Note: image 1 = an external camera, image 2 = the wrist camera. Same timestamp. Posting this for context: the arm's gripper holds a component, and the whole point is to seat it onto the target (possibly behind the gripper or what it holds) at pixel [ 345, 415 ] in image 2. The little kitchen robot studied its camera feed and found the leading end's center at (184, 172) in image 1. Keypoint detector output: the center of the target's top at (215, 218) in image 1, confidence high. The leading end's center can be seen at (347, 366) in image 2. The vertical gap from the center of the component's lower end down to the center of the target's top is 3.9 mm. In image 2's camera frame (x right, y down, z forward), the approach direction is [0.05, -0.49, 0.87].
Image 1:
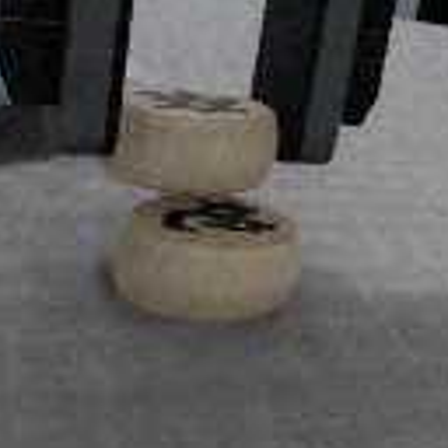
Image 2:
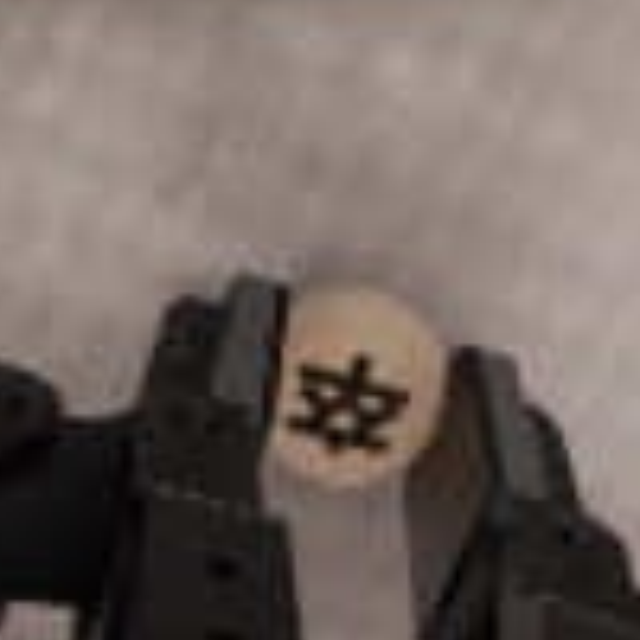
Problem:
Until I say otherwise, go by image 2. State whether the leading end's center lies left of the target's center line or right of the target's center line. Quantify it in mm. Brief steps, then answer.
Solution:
Leading end at (347, 366), target at (345, 415)
Gap along the axis ≈ 3.9 mm
Pushed straight on, it lands at (346, 353)
Its miss has a component of 2.5 px right
Scale that way ≈ 7.53 px/mm
Offset = 2.5 / 7.53 = 0.3 mm
So: 0.3 mm right
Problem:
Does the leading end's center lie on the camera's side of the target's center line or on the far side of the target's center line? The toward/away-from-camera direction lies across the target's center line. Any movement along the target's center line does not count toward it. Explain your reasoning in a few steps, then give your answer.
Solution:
Image 2: leading end at (347, 366), target at (345, 415)
Image 1: leading end at (184, 172), target at (215, 218)
Let g be the gap along the axis, d the offset away from image 2's camera, and s the offset to the right in image 2
s ≈ 0.3 mm
In image 2 it looks -6.3 mm out along the axis: 0.47 g + 0.88 d = -6.3
In image 1 it looks 6.2 mm out along the axis: 0.94 g - 0.27 d + 0.21 s = 6.2
Solving: g = 3.9 mm, d = -9.2 mm
So: camera's side
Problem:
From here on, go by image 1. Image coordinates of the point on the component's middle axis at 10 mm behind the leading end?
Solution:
(193, 106)
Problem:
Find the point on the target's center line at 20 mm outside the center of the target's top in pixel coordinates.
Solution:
(237, 82)
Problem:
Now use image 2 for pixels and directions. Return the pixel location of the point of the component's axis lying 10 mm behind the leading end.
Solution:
(347, 401)
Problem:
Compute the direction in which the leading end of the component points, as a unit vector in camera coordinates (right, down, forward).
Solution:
[0.05, -0.48, 0.88]
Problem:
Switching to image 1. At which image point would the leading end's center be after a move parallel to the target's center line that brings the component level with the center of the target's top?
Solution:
(180, 197)
